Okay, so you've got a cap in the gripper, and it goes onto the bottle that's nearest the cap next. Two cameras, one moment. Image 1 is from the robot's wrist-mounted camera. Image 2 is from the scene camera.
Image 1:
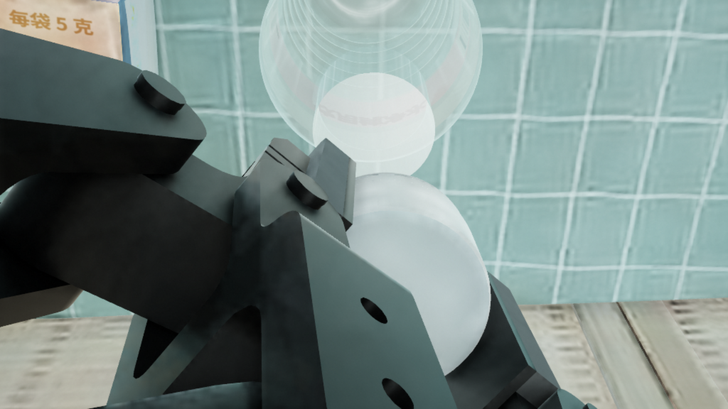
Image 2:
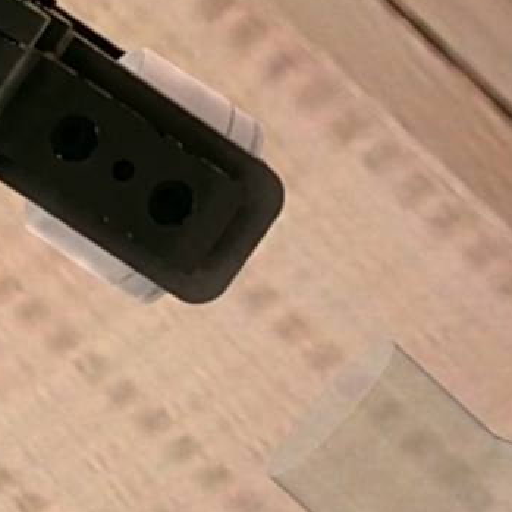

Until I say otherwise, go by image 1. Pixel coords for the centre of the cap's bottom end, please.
(384, 254)
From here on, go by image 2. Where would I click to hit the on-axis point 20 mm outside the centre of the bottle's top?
(227, 313)
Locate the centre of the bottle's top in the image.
(330, 408)
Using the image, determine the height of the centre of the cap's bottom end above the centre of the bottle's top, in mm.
31 mm
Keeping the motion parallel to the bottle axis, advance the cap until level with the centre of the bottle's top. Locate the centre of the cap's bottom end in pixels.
(360, 360)
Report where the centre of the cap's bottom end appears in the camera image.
(201, 214)
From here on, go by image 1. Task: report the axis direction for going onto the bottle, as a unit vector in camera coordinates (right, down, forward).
[0.00, -0.47, 0.88]
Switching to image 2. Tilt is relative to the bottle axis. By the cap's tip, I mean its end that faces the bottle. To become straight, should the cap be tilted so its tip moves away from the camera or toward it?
It should be tilted so its tip moves toward the camera.
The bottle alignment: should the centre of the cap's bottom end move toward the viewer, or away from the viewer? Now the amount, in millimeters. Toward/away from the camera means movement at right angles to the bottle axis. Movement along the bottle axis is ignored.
toward, 8 mm
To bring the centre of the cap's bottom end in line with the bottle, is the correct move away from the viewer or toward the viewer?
toward
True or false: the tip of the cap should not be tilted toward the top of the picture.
True
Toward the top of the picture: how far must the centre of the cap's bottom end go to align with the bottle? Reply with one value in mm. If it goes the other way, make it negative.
-8
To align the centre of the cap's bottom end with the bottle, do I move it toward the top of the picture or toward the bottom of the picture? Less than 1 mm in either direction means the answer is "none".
down
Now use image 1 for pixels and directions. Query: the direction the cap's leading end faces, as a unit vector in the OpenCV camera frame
[-0.01, -0.30, 0.96]
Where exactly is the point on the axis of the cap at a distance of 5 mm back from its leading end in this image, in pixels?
(385, 265)
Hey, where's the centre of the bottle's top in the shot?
(373, 132)
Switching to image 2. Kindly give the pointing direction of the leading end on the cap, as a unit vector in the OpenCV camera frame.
[0.82, 0.54, 0.21]
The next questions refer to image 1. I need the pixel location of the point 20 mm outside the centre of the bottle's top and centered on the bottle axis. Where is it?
(375, 172)
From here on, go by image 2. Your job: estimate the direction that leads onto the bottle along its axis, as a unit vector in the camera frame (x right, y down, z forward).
[0.73, 0.67, 0.11]
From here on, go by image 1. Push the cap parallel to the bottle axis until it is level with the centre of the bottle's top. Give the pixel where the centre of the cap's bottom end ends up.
(380, 178)
